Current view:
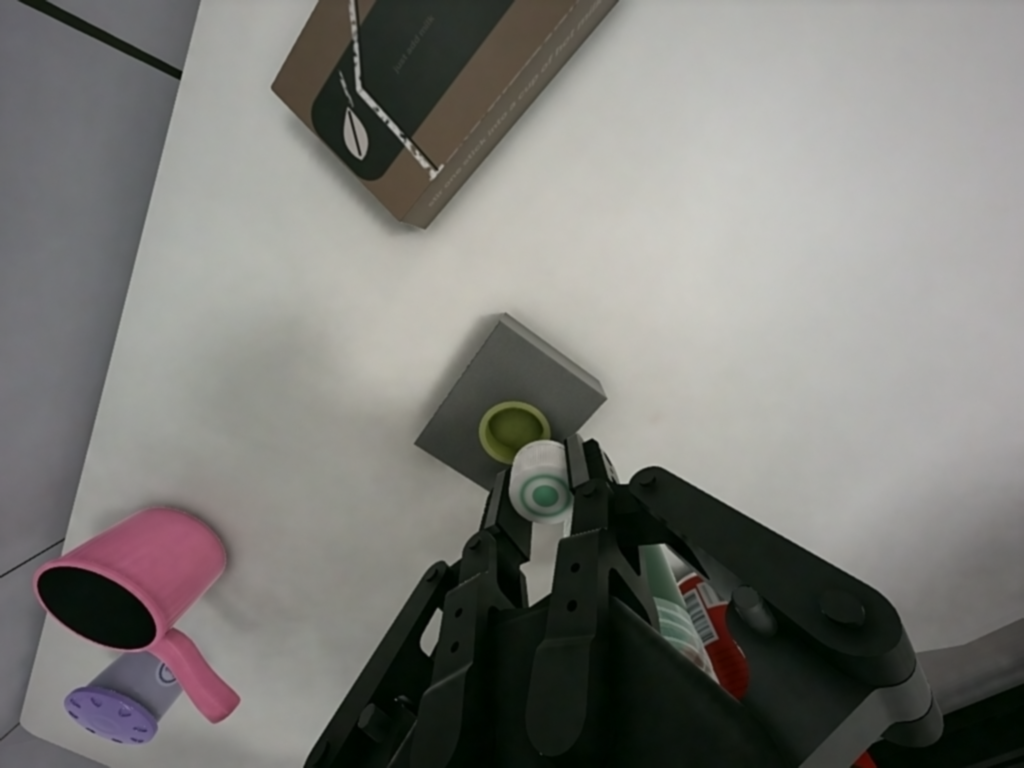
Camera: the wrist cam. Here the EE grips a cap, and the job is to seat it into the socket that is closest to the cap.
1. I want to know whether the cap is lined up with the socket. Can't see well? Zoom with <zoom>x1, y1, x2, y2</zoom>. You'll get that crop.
<zoom>450, 350, 650, 550</zoom>
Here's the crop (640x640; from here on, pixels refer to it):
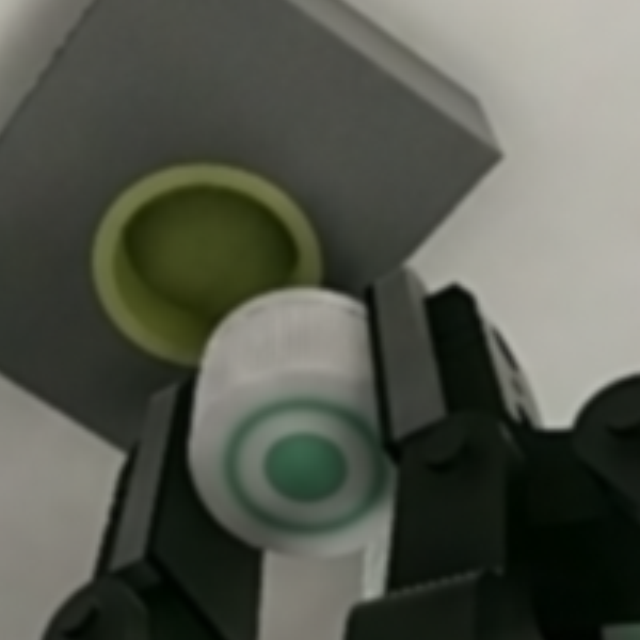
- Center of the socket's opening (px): (206, 270)
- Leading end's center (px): (304, 379)
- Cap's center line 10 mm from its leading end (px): (305, 422)
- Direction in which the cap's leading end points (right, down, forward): [0.09, -0.34, 0.94]
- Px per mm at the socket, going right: 5.9
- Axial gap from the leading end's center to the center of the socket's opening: 28.7 mm
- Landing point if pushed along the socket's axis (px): (303, 279)
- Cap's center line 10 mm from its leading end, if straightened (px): (305, 422)

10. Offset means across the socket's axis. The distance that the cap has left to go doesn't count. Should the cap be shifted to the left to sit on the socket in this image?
Yes

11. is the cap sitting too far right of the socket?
yes
